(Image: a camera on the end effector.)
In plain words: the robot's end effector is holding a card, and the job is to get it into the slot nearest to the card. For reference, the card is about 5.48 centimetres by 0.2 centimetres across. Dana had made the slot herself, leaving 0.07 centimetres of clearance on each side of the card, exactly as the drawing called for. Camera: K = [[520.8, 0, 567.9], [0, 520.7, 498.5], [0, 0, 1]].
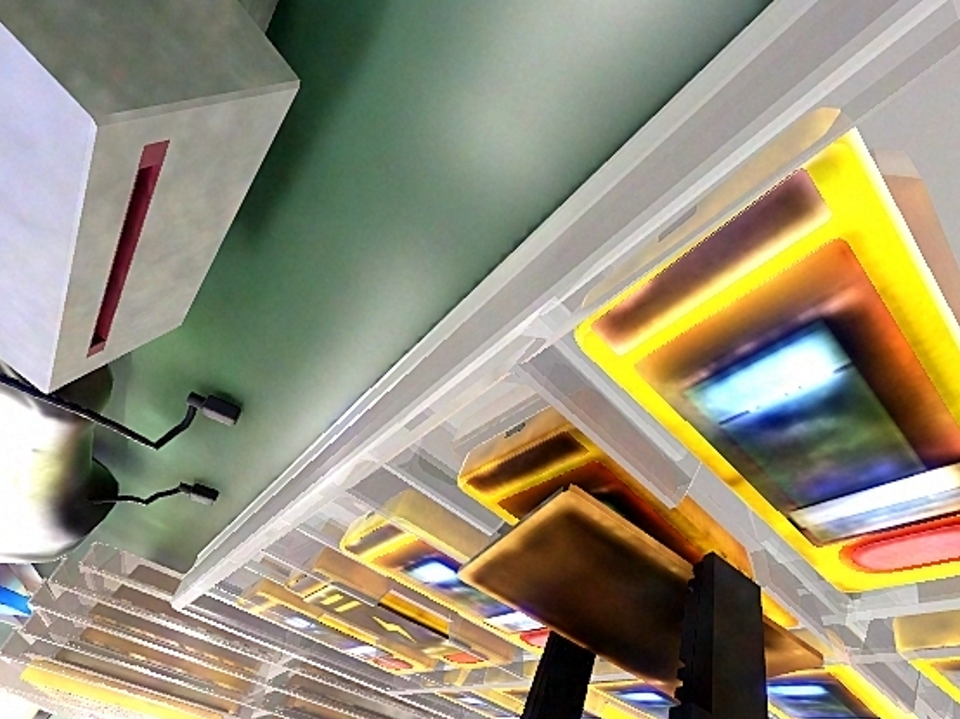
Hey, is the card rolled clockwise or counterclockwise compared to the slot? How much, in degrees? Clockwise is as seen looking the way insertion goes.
Clockwise, 3°
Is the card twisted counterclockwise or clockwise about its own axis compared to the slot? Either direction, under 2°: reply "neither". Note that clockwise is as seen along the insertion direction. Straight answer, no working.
Clockwise
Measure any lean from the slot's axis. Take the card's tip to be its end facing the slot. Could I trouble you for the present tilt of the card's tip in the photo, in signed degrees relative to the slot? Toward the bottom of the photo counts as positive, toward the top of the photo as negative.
+14°
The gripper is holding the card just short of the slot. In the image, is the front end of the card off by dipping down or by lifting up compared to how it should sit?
down
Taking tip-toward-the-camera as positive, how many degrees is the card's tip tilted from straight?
-6 degrees
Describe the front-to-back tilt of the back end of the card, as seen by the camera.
Leaning toward the camera
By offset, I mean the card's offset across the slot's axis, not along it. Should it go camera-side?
No.
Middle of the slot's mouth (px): [119, 272]
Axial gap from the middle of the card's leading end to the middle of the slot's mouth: 86.2 mm
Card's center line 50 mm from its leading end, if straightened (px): [618, 656]
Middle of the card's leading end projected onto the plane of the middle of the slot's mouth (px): [197, 213]
